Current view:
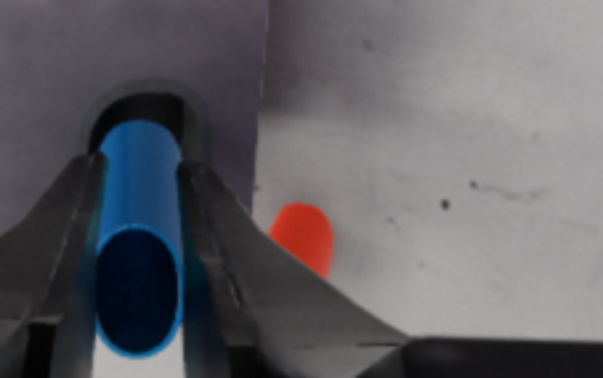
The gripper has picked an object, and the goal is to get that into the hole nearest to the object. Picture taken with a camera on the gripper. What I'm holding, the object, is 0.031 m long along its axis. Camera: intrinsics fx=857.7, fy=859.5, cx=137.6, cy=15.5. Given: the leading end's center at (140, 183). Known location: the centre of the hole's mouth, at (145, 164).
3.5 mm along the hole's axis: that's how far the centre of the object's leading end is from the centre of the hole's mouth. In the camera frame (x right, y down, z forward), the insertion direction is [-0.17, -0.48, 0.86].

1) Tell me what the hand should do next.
Tilt the object's back end 9° to the right and 9° away from the viewer, pivoting on its leading end. Then slide it straight in.
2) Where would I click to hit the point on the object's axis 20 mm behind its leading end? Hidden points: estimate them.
(137, 250)
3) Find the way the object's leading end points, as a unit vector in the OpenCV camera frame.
[0.02, -0.38, 0.93]
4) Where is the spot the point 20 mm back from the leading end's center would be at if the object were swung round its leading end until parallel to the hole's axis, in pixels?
(160, 261)
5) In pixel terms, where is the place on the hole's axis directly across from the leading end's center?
(148, 175)
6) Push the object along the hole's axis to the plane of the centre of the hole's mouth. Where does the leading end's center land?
(136, 171)
